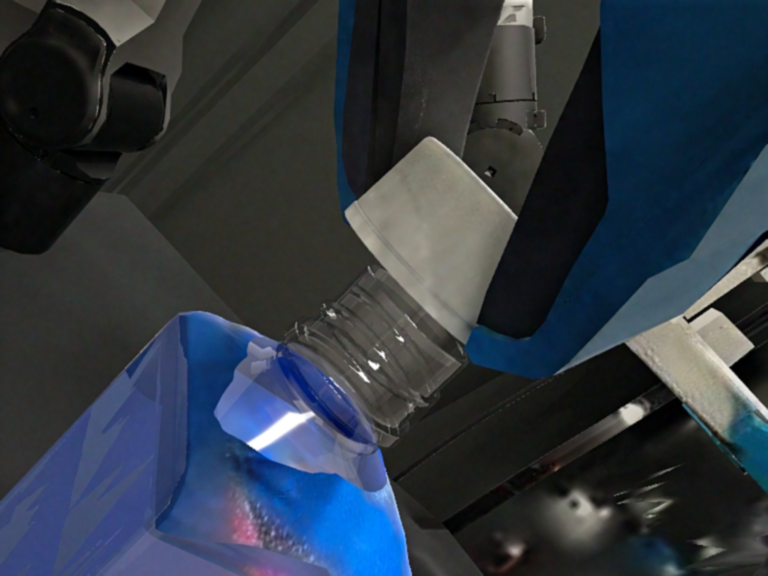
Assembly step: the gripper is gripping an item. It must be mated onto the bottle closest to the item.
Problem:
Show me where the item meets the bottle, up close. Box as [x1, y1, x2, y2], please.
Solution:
[260, 80, 550, 370]
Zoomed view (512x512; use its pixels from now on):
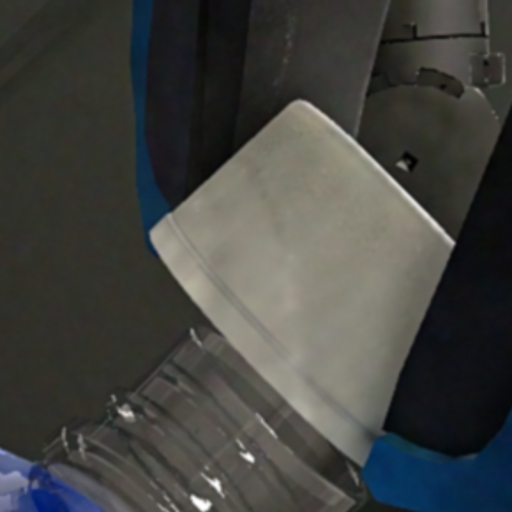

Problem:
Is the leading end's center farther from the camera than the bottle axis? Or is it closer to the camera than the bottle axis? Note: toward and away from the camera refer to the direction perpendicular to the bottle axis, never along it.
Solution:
closer

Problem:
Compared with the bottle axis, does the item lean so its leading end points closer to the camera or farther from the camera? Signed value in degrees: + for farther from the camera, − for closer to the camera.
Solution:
-1

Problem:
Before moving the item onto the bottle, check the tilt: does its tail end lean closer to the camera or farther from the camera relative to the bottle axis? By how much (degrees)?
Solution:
1° farther

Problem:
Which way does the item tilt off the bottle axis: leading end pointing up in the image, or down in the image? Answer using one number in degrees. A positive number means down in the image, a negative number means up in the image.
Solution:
0

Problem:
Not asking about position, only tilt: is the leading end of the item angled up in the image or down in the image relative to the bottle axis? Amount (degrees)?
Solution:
0°

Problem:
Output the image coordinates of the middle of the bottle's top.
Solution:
(281, 406)

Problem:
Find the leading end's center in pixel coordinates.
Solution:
(268, 352)

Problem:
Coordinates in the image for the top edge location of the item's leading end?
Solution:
(153, 231)

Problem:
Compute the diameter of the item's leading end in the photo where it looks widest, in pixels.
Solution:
341

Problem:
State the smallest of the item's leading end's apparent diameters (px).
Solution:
38

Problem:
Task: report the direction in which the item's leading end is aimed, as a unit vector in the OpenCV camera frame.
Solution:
[-0.71, 0.69, 0.15]

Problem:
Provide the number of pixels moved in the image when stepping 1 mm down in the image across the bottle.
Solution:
7.4

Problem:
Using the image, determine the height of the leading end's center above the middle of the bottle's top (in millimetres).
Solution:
5.8

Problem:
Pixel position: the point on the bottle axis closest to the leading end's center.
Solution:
(312, 377)

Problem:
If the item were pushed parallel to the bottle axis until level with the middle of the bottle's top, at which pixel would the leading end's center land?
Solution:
(235, 385)
